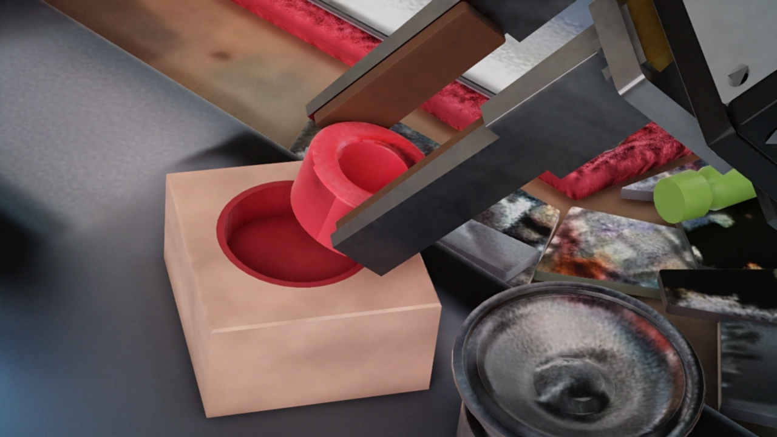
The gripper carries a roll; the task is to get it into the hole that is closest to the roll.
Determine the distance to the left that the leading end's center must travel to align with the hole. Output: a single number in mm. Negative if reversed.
12
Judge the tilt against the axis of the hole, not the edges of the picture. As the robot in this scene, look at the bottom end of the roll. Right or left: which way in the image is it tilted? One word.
left
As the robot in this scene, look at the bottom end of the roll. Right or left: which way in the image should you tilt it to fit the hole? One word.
right
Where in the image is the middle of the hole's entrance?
(297, 232)
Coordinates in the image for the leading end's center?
(353, 214)
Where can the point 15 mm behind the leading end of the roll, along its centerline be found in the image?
(374, 167)
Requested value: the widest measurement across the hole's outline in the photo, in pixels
146 px
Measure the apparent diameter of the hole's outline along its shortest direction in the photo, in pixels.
96 px
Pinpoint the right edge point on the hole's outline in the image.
(370, 239)
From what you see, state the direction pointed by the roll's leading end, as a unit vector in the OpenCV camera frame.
[-0.33, 0.69, 0.64]
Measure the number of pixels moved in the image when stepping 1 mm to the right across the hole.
4.3
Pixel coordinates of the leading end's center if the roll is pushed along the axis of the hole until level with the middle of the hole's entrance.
(350, 238)
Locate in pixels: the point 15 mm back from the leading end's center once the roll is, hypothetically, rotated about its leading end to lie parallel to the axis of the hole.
(358, 163)
